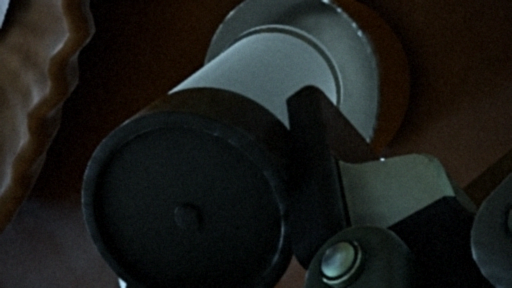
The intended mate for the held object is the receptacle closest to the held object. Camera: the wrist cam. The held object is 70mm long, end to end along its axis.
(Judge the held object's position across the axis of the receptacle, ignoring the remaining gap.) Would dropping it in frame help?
Yes
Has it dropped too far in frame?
No
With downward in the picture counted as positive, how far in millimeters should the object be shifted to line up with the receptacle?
+1.0 mm
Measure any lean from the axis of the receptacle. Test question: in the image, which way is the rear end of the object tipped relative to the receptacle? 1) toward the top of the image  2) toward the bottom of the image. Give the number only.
2
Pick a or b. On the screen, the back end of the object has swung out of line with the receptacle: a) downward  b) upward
a
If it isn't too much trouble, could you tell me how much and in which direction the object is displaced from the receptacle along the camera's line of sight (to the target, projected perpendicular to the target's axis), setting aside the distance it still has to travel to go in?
3.4 mm toward the camera
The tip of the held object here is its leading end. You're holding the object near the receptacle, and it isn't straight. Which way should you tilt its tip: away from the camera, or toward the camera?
toward
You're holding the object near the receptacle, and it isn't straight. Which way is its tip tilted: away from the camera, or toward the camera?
away
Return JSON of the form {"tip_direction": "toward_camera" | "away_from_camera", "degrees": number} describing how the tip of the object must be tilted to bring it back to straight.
{"tip_direction": "toward_camera", "degrees": 17}
